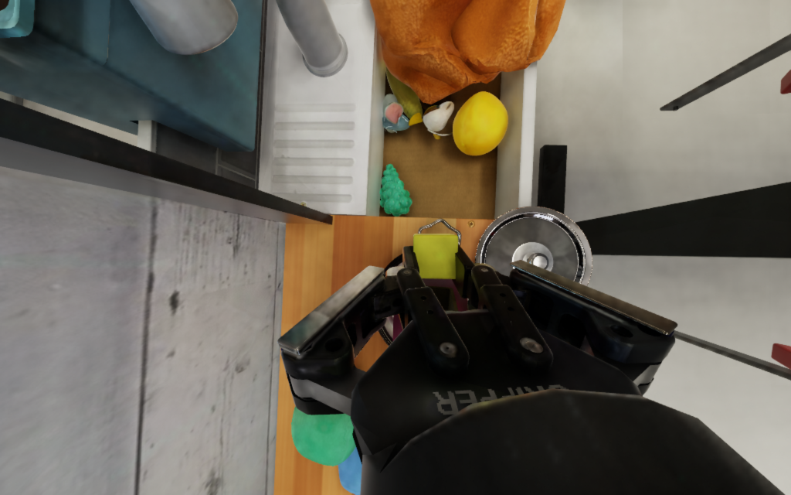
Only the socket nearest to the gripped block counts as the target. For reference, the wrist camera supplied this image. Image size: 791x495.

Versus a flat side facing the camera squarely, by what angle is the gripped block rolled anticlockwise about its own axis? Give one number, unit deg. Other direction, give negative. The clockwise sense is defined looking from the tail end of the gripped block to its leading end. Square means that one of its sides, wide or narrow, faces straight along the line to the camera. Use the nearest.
5
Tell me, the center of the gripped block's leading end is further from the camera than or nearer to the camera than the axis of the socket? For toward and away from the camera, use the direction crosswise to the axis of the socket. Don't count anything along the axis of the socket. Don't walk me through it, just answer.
Further
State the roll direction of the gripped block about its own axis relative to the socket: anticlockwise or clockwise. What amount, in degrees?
Anticlockwise, 2°
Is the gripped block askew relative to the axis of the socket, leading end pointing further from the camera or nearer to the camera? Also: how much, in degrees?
Nearer, 11°
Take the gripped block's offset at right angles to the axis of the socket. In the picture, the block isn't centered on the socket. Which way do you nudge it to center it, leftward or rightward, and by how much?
Leftward, 1.5 mm
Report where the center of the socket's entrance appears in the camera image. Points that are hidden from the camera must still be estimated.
(429, 297)
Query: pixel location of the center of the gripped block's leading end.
(433, 274)
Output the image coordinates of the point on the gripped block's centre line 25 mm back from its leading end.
(433, 240)
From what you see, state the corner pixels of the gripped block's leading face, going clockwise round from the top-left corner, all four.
(413, 270), (450, 271), (457, 279), (412, 278)
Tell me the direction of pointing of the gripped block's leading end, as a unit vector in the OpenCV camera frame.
[0.00, 1.00, 0.09]
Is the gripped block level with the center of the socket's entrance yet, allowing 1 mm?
No
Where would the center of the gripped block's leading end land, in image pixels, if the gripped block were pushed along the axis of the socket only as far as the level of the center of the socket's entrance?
(431, 292)
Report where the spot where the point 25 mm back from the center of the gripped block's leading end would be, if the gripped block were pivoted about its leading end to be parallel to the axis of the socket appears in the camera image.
(435, 241)
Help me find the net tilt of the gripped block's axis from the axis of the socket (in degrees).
12°
